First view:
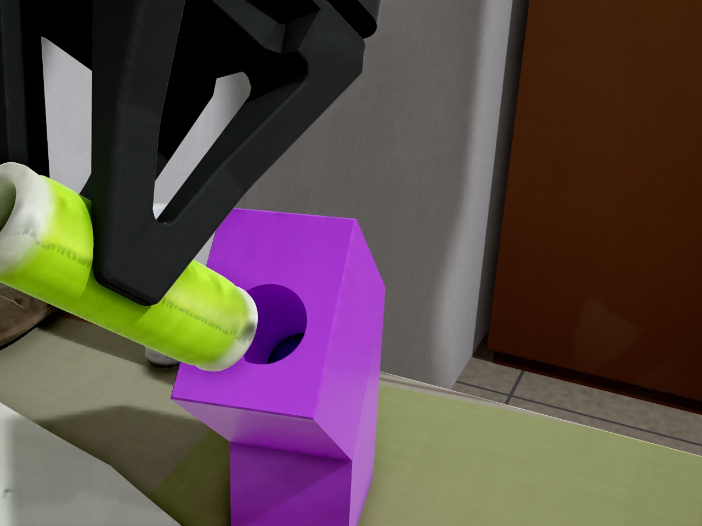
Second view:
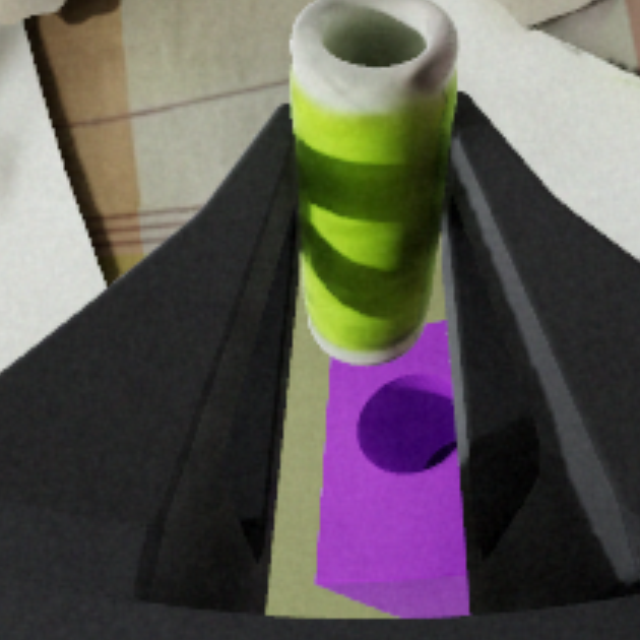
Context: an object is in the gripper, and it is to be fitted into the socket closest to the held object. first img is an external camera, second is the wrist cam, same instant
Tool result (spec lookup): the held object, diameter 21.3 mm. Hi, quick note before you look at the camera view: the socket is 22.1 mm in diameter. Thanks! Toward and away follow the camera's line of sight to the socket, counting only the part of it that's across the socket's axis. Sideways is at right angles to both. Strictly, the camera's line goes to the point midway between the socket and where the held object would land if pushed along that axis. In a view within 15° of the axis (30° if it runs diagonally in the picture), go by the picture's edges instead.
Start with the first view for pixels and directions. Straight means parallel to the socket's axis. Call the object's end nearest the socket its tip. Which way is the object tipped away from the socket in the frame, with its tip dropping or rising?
dropping
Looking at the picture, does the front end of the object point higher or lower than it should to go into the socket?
lower
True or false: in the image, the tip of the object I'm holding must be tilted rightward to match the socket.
False
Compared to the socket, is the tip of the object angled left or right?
Right.
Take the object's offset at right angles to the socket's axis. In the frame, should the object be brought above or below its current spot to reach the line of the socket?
Above
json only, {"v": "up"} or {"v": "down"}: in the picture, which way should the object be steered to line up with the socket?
{"v": "up"}
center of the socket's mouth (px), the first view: (265, 323)
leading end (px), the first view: (225, 330)
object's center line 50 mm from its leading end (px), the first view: (54, 244)
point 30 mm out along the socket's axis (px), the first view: (229, 279)
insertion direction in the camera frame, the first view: [0.19, 0.40, 0.90]
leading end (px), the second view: (366, 319)
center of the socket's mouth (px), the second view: (411, 422)
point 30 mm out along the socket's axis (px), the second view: (351, 358)
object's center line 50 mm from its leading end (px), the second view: (372, 119)
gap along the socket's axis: 24.6 mm
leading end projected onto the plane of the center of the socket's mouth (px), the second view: (412, 375)
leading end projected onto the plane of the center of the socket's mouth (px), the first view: (255, 362)
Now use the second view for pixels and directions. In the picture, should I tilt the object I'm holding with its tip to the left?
No
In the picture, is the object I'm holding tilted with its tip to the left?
Yes
